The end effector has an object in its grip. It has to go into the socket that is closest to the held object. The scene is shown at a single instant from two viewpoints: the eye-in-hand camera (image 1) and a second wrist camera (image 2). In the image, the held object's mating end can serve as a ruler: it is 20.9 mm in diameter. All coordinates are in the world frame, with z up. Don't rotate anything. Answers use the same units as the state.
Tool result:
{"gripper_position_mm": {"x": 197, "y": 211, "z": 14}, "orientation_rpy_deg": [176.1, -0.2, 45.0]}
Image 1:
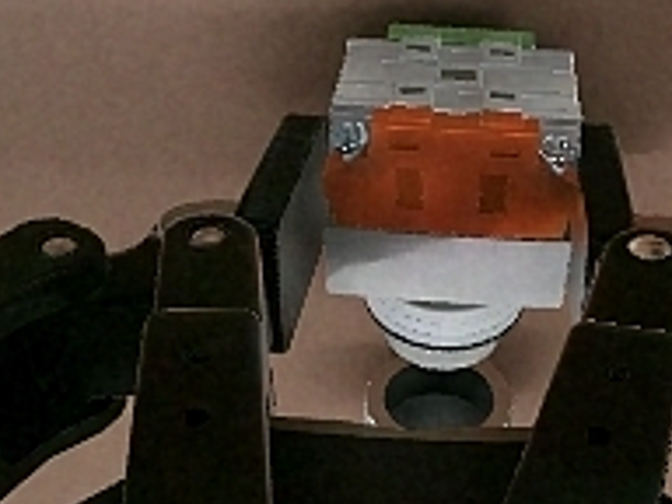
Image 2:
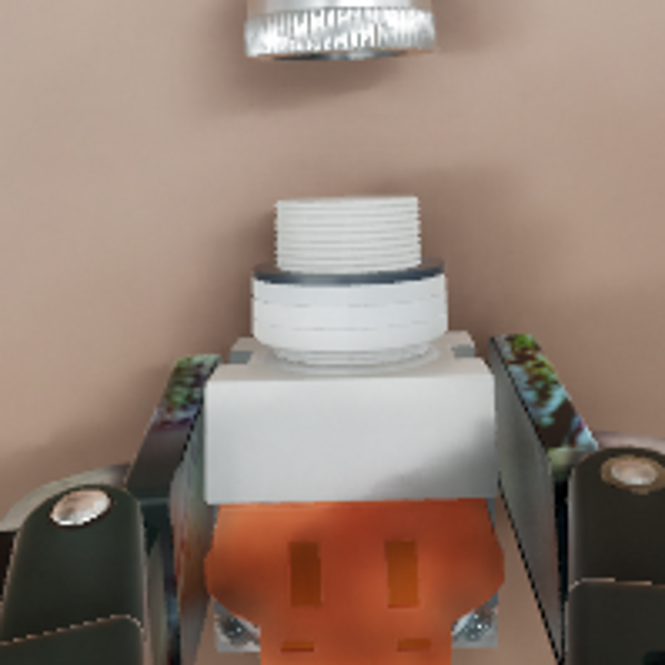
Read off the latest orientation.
[176.1, -0.2, 45.0]
